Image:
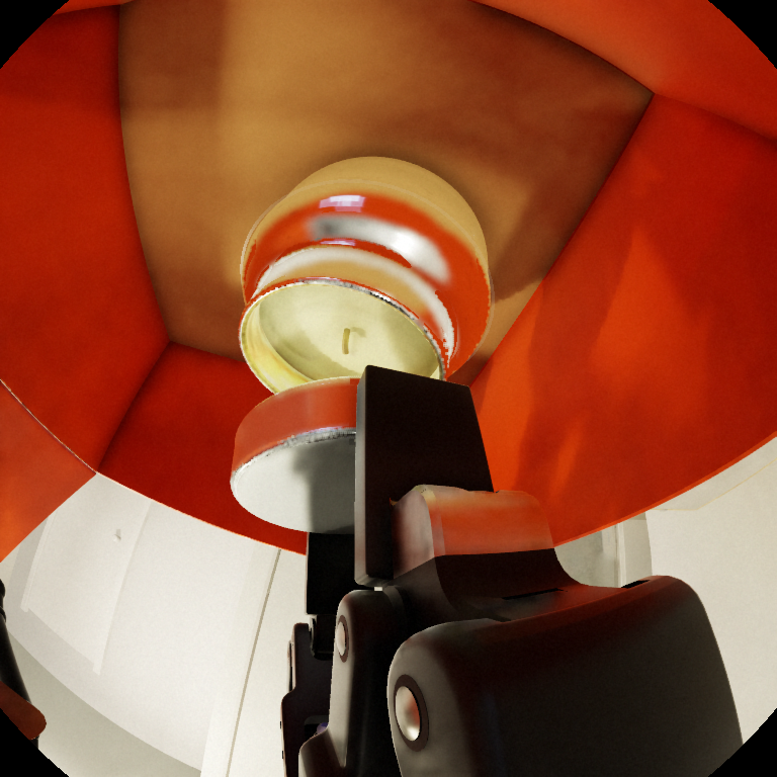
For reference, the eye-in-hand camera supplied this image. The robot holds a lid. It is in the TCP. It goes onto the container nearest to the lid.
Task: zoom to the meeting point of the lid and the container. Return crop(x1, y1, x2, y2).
crop(150, 210, 610, 670)
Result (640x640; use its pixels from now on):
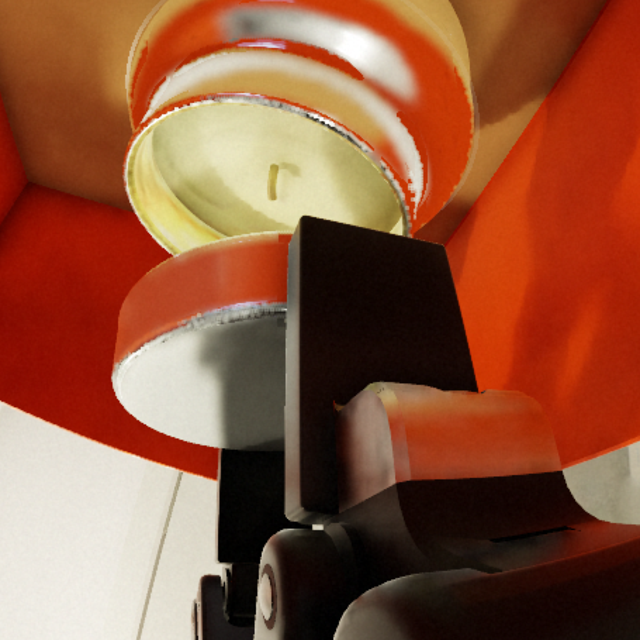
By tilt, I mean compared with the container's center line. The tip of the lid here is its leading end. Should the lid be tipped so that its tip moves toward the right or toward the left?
Its tip should move toward the right.
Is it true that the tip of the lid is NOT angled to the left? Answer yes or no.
no
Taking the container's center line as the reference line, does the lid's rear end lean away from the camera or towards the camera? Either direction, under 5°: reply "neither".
Towards
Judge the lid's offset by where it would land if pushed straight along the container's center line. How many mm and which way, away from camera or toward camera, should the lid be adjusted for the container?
11.7 mm toward the camera.
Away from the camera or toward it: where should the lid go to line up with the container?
Toward it
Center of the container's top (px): (260, 222)
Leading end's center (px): (284, 339)
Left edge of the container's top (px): (120, 180)
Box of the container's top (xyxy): [122, 94, 413, 303]
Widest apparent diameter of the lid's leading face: 326 px
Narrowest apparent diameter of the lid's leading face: 171 px
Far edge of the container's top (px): (245, 294)
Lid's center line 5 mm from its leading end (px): (285, 362)
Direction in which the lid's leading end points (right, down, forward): [-0.11, -0.76, 0.64]
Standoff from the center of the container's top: 16.8 mm
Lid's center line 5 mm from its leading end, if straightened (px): (278, 362)
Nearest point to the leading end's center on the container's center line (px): (235, 296)
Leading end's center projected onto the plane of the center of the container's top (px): (301, 269)
